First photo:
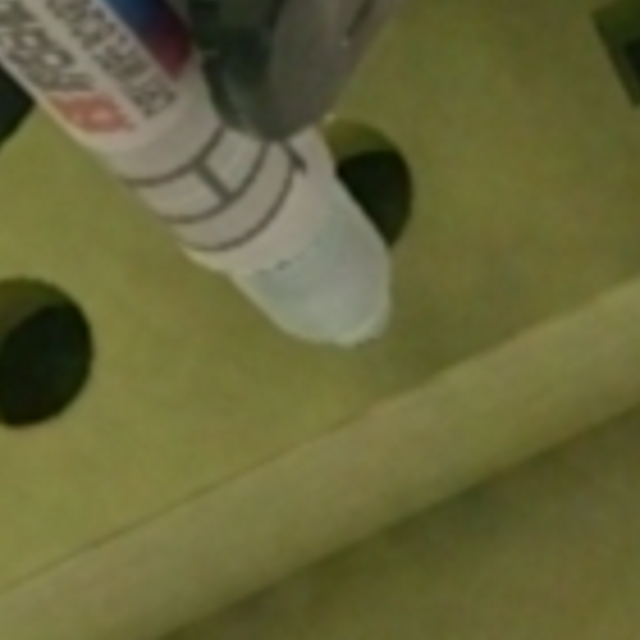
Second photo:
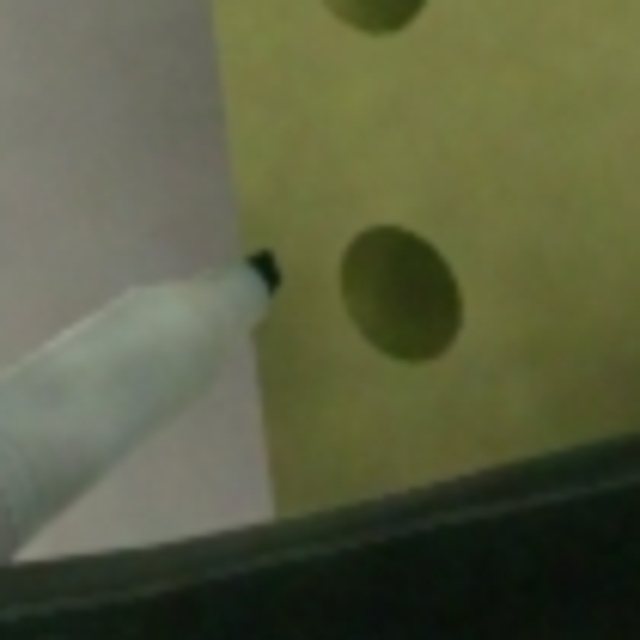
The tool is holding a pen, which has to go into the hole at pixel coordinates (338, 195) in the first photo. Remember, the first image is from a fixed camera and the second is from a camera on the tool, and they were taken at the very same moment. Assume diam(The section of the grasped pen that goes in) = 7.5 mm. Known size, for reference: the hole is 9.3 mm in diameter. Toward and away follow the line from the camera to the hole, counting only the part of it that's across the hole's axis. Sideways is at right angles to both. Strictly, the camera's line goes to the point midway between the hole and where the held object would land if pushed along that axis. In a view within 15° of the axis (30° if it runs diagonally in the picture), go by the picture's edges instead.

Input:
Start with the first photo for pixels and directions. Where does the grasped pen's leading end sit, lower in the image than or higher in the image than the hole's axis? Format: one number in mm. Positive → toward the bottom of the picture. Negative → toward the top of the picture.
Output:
8
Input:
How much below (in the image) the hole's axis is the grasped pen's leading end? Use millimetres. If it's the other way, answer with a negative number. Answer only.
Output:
8
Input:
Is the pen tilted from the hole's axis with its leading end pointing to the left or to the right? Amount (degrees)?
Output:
0°
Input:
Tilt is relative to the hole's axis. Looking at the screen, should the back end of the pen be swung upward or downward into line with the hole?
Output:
downward
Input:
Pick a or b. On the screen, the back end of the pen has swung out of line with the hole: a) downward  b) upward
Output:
b
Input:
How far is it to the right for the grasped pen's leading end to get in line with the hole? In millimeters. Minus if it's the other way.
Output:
-2
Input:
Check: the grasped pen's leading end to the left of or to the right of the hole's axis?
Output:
right
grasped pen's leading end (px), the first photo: (367, 325)
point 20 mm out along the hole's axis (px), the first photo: (268, 143)
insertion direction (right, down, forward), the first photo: [0.20, 0.15, 0.97]
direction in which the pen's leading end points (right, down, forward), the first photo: [0.21, 0.24, 0.95]
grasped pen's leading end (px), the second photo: (272, 267)
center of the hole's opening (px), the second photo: (399, 294)
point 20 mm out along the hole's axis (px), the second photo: (202, 417)
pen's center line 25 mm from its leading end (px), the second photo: (38, 438)
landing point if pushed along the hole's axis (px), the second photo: (291, 257)
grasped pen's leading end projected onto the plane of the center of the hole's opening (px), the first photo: (374, 329)
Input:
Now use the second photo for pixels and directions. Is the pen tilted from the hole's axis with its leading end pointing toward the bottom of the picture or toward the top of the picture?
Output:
up
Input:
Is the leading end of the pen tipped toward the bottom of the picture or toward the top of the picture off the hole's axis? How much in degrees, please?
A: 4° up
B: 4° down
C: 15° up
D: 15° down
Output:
A
